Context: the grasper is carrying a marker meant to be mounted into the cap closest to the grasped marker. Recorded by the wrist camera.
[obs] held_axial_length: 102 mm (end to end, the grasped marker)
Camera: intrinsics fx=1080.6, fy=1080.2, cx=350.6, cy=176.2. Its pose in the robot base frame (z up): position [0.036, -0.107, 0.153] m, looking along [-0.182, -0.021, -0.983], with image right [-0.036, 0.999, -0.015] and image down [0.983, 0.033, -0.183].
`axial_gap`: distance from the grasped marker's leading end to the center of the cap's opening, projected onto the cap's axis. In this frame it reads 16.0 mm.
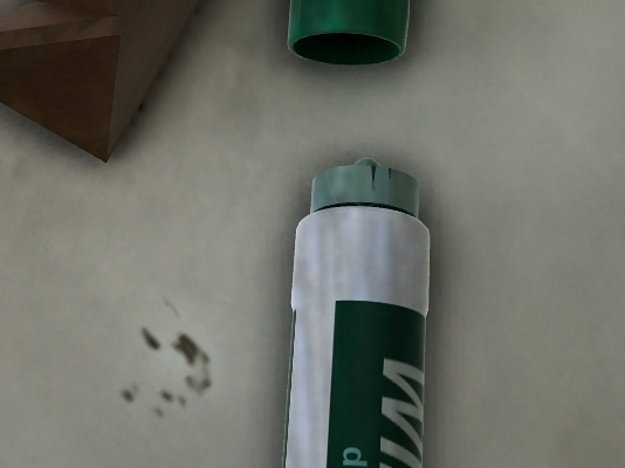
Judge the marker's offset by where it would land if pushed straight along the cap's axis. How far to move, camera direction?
3 mm away from the camera.

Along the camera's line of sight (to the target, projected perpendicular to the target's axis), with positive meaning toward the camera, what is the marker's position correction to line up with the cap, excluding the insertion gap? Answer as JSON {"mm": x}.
{"mm": -3}

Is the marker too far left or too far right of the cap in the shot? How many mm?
Right, 3 mm

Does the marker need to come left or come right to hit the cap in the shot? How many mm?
Left, 3 mm

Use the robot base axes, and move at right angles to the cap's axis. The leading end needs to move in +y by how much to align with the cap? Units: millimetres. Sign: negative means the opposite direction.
-3

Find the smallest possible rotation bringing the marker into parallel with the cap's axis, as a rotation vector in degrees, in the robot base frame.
[0, 11, 1]

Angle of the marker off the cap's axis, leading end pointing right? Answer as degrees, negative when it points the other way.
+0.8

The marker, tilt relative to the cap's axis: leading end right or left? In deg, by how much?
Right, 0.8 degrees

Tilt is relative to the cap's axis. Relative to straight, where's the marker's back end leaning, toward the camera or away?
It's leaning toward the camera.
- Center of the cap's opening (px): [346, 49]
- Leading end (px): [367, 159]
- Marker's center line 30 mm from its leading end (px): [356, 384]
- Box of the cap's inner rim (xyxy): [292, 32, 399, 64]
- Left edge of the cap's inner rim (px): [292, 47]
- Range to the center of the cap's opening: 15.1 cm
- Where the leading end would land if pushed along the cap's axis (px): [371, 43]
